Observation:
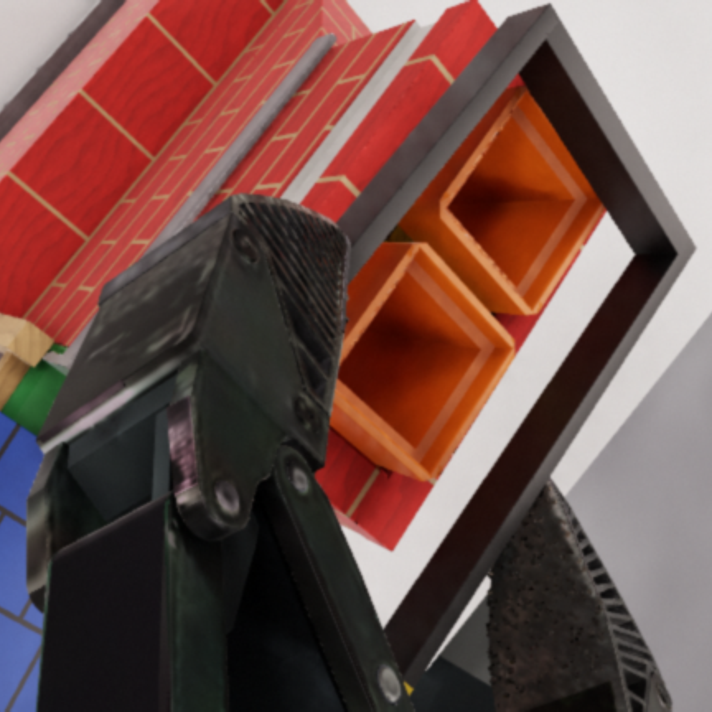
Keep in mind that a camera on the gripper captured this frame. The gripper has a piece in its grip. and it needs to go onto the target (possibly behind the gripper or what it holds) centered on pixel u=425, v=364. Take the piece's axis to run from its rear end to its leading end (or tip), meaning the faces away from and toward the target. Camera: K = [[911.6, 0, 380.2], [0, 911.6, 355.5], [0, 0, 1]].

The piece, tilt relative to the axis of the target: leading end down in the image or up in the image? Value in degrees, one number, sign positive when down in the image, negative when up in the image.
1

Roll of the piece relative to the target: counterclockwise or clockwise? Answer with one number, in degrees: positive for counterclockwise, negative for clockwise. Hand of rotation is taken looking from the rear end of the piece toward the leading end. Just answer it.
-4

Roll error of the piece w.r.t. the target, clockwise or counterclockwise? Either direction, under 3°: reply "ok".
Clockwise

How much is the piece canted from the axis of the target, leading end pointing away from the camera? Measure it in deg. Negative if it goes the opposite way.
0

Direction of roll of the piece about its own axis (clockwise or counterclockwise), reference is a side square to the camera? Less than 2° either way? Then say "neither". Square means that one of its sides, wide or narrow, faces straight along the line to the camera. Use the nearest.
Clockwise

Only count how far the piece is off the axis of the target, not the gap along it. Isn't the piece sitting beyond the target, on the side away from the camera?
No

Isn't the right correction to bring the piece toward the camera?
No
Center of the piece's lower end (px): (413, 376)
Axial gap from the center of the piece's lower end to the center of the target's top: 2 mm
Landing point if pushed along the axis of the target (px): (407, 374)
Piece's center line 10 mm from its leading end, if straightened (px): (441, 381)
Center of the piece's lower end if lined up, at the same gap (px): (432, 365)
